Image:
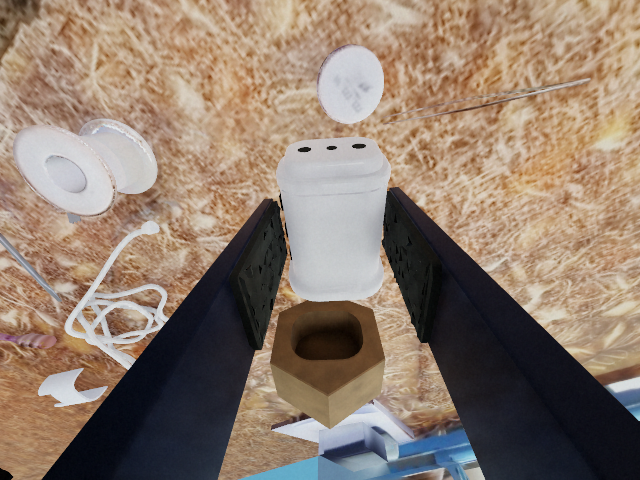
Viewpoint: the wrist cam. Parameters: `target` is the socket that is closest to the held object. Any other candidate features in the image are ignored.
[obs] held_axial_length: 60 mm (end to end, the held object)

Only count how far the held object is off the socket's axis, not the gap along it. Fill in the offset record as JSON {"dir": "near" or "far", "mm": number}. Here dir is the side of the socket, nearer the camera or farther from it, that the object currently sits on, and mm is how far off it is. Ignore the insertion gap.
{"dir": "near", "mm": 14}
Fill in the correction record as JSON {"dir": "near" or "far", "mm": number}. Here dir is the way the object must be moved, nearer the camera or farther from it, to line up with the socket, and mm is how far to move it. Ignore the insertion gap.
{"dir": "far", "mm": 14}
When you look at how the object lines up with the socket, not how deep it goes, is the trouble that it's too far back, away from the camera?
No
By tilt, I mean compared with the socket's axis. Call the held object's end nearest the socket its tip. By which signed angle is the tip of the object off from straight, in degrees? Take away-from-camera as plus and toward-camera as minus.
+9°
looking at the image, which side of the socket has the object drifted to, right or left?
right
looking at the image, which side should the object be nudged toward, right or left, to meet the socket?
left
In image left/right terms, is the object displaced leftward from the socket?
No
